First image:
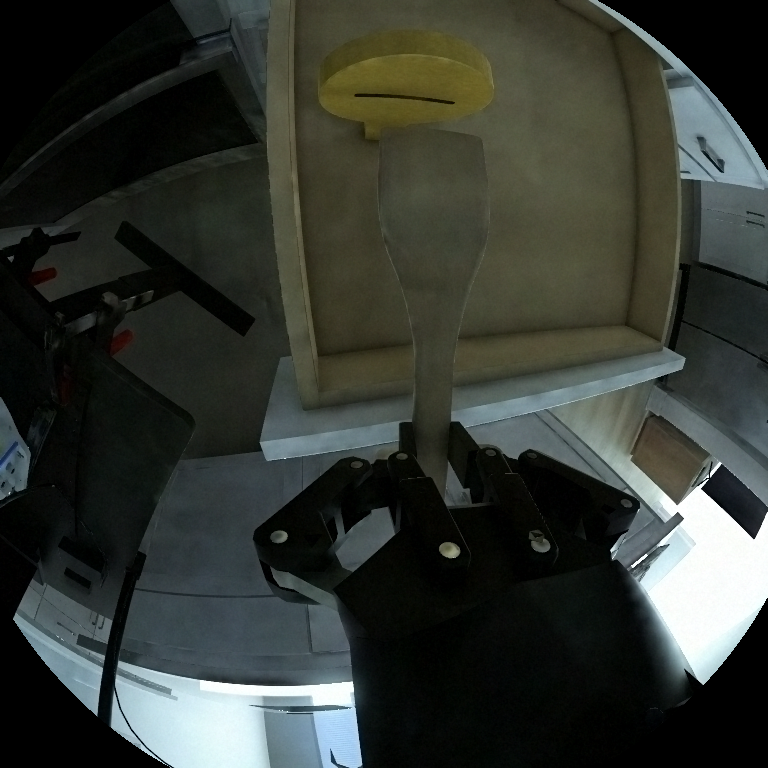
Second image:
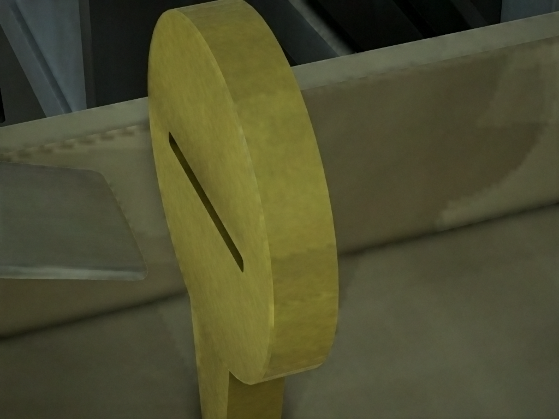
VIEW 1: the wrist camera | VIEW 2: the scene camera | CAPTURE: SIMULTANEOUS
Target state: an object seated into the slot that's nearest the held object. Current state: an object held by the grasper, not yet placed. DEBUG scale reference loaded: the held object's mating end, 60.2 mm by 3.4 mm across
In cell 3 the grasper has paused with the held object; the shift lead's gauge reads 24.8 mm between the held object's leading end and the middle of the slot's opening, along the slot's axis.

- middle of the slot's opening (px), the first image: (406, 97)
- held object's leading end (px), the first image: (432, 129)
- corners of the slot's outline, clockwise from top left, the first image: (354, 93), (456, 102), (452, 104), (353, 97)
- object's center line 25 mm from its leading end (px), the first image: (434, 163)
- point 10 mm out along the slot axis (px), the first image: (407, 110)
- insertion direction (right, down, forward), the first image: [-0.05, -0.88, -0.46]
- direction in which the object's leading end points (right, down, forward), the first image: [0.01, -0.98, -0.22]
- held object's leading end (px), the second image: (127, 222)
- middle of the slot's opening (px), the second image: (204, 198)
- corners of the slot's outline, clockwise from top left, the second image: (168, 129), (243, 259), (243, 275), (169, 143)
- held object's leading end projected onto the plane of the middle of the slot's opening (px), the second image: (218, 202)
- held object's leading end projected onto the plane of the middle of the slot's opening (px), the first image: (429, 94)
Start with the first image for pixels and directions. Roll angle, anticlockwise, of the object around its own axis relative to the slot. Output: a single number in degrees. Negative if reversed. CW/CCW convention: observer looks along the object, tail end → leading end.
10
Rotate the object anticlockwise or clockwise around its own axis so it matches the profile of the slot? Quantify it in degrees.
clockwise, 10 deg
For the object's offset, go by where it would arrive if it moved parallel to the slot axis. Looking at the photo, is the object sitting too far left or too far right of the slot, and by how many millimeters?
Too far right, 14 mm
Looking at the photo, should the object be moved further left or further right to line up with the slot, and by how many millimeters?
Further left, 14 mm
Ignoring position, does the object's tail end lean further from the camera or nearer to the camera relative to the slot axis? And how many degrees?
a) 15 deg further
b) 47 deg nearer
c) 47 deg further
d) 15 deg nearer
d
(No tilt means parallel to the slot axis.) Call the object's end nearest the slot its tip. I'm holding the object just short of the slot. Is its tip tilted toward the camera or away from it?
Away from the camera.
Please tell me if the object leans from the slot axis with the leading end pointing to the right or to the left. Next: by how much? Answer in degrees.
right, 1 deg
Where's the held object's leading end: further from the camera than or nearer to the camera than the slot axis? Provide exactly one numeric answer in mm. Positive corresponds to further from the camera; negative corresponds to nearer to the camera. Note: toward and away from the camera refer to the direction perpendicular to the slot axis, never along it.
-3
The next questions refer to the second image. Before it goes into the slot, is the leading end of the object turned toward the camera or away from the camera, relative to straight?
away
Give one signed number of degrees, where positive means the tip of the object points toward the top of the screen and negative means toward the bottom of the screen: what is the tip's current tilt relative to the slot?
-15
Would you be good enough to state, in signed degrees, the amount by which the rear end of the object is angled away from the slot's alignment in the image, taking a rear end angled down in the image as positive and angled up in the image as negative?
-15°
